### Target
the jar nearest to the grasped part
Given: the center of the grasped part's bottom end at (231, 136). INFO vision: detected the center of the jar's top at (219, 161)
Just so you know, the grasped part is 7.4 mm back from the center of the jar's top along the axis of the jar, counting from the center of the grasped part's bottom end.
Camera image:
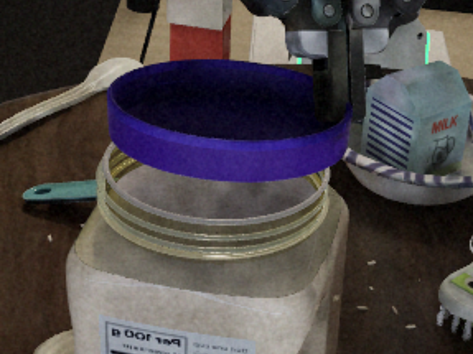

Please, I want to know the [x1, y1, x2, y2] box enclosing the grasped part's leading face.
[109, 96, 347, 184]
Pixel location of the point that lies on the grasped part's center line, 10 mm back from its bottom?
(232, 113)
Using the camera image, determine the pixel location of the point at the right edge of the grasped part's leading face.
(347, 143)
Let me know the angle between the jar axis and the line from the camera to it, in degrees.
60
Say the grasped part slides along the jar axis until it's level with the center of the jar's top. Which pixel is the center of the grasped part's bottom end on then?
(231, 152)
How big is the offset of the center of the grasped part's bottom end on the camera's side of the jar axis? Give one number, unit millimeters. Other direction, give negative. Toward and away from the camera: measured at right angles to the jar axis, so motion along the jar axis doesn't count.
-7.4
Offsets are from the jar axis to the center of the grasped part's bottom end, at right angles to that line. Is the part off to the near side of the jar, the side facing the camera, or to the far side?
far
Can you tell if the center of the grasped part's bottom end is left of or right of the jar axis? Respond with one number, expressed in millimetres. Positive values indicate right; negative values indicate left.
+4.5
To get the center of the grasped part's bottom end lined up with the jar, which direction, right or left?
Left
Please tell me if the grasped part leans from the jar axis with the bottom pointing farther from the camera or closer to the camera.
Closer
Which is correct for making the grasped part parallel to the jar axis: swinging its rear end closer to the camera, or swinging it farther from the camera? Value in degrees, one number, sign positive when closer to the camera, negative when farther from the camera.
+7
